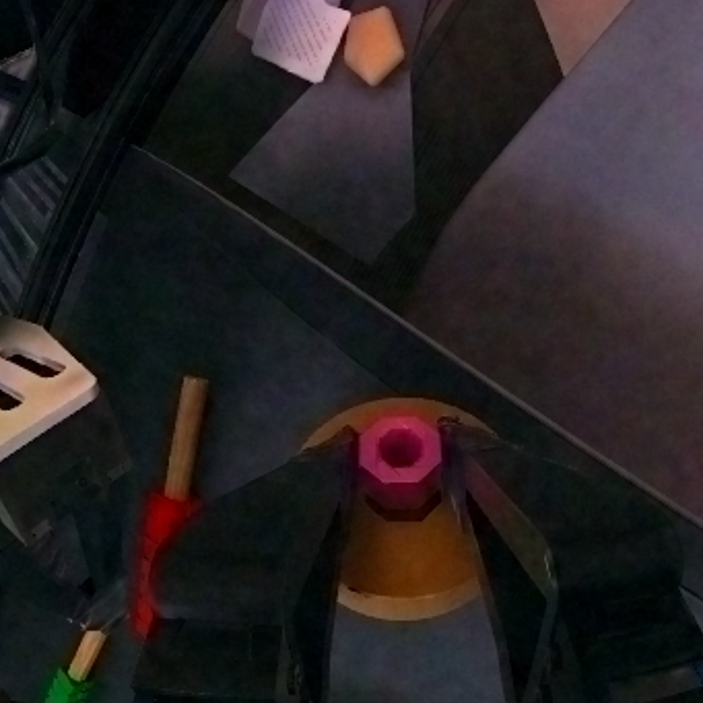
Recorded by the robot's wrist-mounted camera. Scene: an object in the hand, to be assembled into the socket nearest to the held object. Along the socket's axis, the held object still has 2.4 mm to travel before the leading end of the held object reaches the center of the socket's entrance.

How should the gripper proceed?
Move the object 1.8 mm towards the camera. Then slide it straight in.
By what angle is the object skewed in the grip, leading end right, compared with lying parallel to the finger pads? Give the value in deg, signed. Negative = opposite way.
+1
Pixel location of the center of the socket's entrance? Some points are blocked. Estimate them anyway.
[403, 487]
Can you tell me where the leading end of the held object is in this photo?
[401, 476]
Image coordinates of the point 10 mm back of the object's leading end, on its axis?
[400, 455]
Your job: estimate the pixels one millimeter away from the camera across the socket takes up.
3.2
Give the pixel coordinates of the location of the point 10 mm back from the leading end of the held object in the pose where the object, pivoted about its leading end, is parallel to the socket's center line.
[400, 455]
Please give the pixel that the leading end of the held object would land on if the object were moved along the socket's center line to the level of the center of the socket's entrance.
[401, 481]
